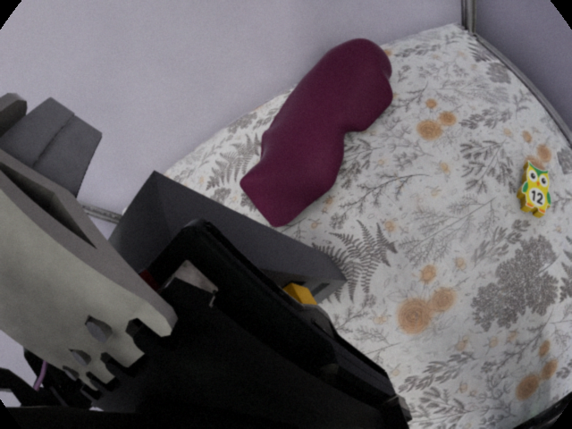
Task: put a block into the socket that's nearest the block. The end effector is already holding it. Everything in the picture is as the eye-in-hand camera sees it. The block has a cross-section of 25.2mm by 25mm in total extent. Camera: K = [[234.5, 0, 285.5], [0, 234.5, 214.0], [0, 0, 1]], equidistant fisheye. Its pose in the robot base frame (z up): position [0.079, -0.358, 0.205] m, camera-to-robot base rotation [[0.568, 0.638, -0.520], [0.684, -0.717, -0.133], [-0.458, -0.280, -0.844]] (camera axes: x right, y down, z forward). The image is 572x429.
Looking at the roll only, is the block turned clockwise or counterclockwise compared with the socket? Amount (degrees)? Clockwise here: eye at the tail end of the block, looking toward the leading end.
0°

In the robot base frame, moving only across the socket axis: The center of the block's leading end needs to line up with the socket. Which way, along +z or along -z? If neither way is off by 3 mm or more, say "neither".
-z

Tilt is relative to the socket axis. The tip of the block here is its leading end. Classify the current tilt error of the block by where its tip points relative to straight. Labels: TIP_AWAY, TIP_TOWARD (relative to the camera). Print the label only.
TIP_AWAY

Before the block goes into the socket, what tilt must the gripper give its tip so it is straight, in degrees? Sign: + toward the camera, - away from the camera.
+9°

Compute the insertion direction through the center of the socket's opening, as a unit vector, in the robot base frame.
[-1.00, 0.07, 0.00]

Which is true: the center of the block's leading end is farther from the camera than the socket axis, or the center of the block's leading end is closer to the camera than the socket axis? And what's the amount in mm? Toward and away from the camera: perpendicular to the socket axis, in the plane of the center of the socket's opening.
Unclear from this view: somewhere between 14 mm closer and 2 mm closer. A closer look or another angle would help.

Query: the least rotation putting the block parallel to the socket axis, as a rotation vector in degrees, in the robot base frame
[1, 10, 1]

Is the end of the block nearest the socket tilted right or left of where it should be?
right

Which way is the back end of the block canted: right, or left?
It's canted left.

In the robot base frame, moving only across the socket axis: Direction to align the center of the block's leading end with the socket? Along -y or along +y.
-y
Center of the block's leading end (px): (286, 294)
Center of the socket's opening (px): (285, 292)
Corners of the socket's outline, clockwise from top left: (261, 303), (290, 280), (306, 281), (280, 302)
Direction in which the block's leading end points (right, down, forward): [-0.42, -0.64, 0.64]
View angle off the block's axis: 67°
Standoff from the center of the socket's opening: 4 mm
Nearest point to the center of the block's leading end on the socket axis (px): (287, 296)
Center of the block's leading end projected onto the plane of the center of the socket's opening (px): (284, 290)
